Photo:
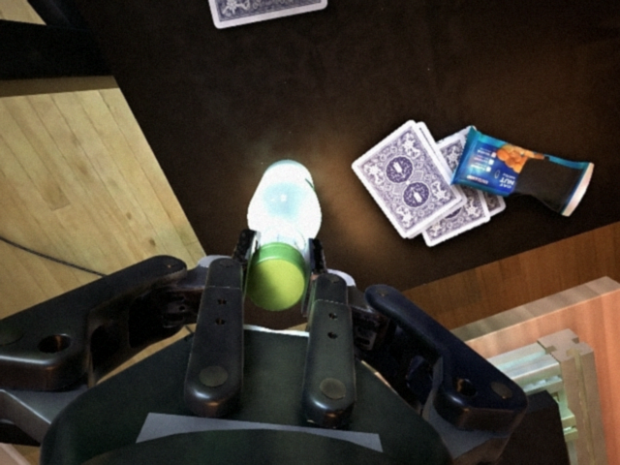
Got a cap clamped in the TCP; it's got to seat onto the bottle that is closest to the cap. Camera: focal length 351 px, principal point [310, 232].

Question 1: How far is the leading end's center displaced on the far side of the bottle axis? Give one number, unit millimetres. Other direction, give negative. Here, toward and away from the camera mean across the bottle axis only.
+2
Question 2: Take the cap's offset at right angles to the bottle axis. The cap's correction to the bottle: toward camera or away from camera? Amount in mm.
Toward camera, 2 mm.
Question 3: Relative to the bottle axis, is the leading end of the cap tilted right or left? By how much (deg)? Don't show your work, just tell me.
0°
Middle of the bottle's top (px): [281, 262]
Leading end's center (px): [277, 268]
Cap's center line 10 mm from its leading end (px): [276, 278]
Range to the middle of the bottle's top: 17.0 cm
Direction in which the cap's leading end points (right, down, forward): [-0.05, -0.35, 0.93]
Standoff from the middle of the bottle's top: 3 mm
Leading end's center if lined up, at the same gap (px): [280, 265]
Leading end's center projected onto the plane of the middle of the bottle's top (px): [277, 265]
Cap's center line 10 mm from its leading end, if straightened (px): [276, 278]
